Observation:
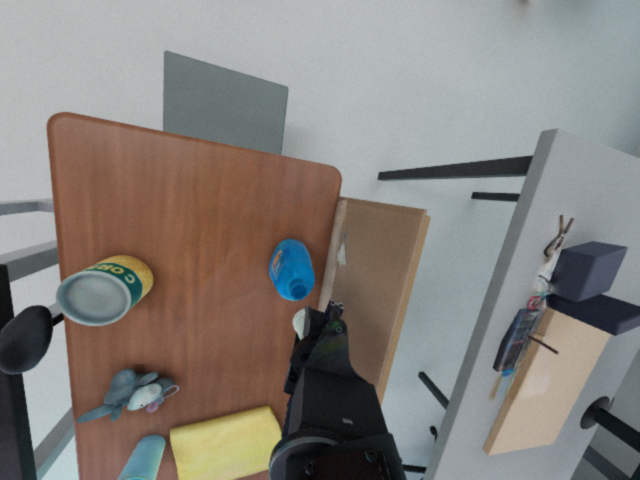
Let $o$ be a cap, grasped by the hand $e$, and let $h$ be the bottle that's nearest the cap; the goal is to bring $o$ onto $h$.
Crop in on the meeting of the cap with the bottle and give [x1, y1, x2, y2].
[240, 250, 340, 350]
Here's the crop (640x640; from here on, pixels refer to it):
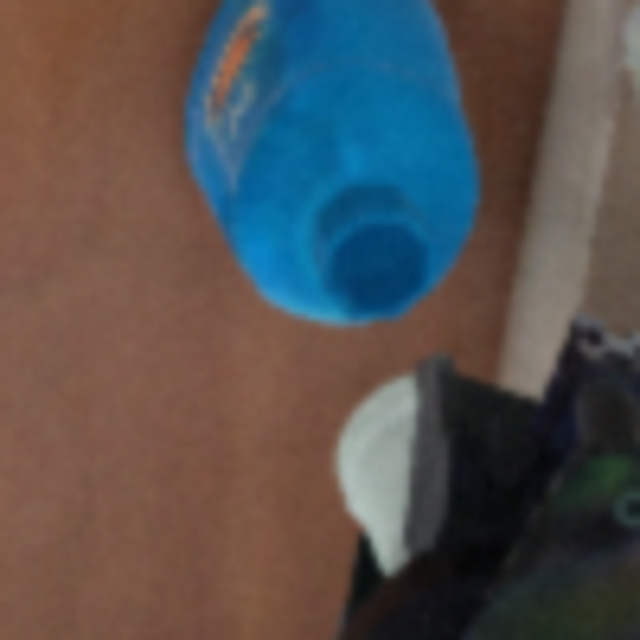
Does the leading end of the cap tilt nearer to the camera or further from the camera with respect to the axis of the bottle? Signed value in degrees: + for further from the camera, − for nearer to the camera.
-4
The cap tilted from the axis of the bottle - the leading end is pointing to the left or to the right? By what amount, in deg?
1° left
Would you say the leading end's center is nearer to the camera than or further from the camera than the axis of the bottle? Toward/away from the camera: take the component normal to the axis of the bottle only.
further
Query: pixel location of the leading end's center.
(421, 442)
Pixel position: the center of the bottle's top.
(379, 266)
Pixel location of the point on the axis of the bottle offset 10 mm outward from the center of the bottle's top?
(389, 295)
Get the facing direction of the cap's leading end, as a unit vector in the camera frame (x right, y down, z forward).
[-0.28, -0.30, 0.91]
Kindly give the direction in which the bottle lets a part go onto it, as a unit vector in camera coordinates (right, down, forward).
[-0.25, -0.24, 0.94]
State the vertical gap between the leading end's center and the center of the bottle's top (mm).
31
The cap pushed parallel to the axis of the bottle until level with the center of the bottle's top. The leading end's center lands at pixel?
(387, 338)
